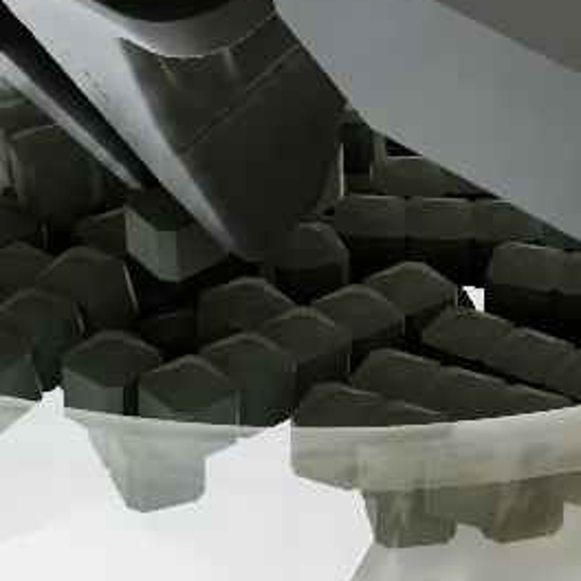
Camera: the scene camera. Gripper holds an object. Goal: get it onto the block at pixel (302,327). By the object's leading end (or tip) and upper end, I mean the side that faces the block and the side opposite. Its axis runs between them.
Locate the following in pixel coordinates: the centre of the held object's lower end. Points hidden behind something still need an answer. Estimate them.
(237, 221)
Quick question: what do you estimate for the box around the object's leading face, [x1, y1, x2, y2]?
[120, 160, 351, 286]
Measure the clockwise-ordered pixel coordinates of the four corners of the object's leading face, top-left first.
(120, 245), (303, 160), (351, 198), (168, 286)
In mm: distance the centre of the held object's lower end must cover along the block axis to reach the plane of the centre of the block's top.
10.9 mm
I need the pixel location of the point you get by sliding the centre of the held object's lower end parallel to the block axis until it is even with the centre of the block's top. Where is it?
(236, 307)
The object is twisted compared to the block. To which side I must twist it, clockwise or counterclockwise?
Counterclockwise
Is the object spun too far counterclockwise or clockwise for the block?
Clockwise
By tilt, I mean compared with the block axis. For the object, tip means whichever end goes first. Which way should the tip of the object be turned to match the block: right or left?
Left
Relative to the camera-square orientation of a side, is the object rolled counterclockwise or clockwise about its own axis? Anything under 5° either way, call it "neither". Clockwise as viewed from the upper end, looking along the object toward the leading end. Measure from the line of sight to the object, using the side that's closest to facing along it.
Counterclockwise
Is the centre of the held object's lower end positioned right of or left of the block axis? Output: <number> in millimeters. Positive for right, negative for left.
-6.9
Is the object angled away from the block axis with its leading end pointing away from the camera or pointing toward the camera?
Away
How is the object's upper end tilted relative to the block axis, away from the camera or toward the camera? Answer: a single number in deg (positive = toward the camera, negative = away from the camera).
5
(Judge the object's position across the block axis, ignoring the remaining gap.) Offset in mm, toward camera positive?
-3.5 mm
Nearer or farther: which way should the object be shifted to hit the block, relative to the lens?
Nearer
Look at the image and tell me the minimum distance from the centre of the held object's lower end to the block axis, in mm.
7.7 mm
